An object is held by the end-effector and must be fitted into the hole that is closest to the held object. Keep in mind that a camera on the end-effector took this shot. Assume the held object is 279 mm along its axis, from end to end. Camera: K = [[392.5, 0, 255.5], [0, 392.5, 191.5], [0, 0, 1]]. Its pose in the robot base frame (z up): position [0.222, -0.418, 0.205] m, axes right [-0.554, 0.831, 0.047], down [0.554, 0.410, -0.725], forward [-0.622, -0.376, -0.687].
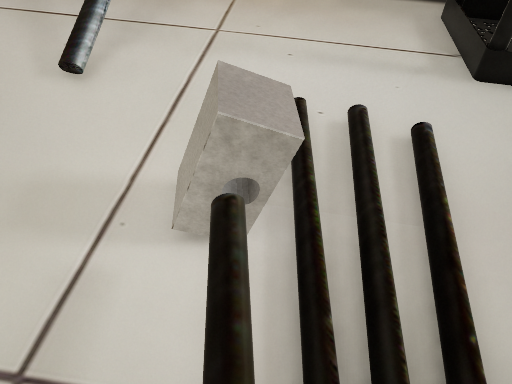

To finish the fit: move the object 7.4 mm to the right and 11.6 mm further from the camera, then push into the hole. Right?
No. Tilt the object's tail end 5 degrees further from the camera, pivoting on its leading end. Then make that move, and slide it straight in.
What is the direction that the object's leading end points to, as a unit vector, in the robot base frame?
[-0.80, -0.60, -0.09]
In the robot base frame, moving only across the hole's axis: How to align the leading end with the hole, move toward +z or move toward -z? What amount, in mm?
-z, 11.3 mm
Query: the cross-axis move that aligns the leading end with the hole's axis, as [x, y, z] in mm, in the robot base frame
[-4.8, 6.2, -11.3]
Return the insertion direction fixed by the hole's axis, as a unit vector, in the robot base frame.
[-0.79, -0.61, 0.00]
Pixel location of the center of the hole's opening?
[241, 191]
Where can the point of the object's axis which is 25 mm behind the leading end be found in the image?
[228, 240]
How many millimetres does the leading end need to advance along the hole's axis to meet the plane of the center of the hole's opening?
22.9 mm
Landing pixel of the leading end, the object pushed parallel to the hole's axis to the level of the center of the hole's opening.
[227, 176]
